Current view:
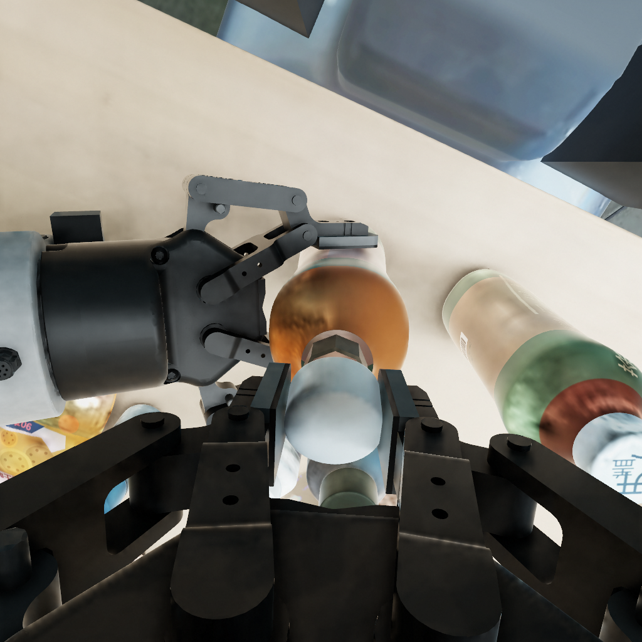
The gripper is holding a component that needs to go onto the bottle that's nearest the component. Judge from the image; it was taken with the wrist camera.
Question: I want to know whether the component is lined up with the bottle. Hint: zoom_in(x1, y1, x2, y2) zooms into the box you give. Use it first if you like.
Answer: zoom_in(270, 280, 440, 450)
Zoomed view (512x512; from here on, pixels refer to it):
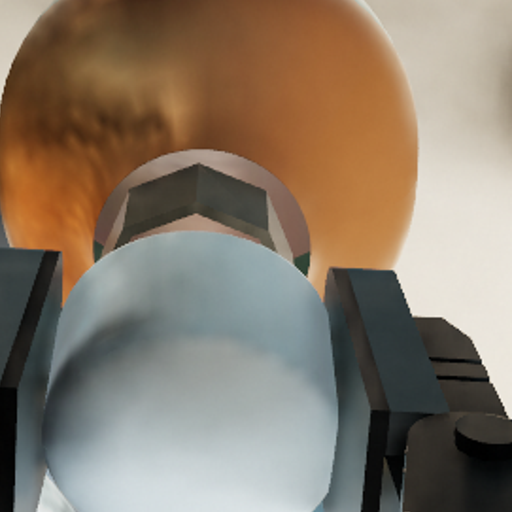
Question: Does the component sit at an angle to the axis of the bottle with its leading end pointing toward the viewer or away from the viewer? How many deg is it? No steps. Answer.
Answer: toward, 12.1 degrees
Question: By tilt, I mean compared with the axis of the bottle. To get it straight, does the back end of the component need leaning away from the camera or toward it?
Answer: Toward the camera
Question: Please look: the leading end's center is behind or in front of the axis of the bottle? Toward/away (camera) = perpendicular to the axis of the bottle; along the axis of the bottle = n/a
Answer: in front
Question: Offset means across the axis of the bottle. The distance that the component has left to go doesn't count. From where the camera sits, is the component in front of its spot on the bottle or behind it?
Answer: in front
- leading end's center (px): (194, 340)
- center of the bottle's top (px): (194, 296)
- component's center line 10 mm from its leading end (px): (192, 402)
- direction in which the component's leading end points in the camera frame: [0.04, -0.50, 0.86]
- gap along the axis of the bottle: 18.6 mm
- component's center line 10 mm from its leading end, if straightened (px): (192, 384)
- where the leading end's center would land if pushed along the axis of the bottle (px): (197, 270)
